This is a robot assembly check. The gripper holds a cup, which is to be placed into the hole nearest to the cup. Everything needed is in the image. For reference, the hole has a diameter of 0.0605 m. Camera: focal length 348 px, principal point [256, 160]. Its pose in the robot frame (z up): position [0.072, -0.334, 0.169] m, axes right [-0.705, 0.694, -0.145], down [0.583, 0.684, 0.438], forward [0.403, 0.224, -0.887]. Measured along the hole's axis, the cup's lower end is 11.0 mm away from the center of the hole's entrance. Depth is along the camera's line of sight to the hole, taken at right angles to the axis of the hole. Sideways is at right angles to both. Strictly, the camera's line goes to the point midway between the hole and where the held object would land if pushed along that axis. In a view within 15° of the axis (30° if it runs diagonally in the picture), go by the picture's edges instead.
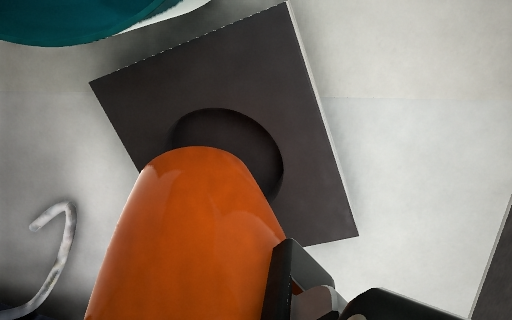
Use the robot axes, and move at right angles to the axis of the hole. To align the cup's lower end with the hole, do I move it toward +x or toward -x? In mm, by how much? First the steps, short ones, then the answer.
Move to the right ≈ 6.1 mm, along [-0.29, 0.96, 0.00]
Move further from the camera ≈ -8.0 mm, along [0.96, 0.29, 0.00]
x: 6.1 × -0.29 + -8.0 × 0.96 = -9.4 mm
Answer: -x, 9.4 mm

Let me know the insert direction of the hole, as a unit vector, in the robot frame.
[0.00, 0.00, -1.00]

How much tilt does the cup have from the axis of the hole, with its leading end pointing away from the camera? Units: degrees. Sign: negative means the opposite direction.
-8

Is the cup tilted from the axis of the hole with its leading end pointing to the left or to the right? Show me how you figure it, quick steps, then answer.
Leading end at [195, 186]
50 mm back along its center line: [201, 290]
If it were straight, that would be at [150, 262]
The difference has a component of 59.6 px to the right
At about 2.9 px/mm, that's 59.6 / 2.9 = 20.6 mm
Its tail end leans asin(20.6 / 50) = 24° that way, so its leading end points to the left
Answer: Left

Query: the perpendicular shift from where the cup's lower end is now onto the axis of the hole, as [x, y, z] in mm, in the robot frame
[-9.4, 3.4, 0.0]

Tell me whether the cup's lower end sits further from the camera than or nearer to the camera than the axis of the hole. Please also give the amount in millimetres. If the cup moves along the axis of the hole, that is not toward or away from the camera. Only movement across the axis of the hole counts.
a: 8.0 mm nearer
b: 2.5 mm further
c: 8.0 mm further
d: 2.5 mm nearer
c

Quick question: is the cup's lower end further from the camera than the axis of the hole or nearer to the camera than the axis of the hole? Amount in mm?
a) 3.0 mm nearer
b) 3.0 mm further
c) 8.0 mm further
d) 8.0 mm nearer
c
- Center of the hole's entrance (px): [220, 168]
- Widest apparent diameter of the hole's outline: 127 px
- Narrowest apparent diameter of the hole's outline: 109 px
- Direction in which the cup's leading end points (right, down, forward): [-0.16, -0.69, 0.70]
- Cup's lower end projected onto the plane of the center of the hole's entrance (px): [202, 174]
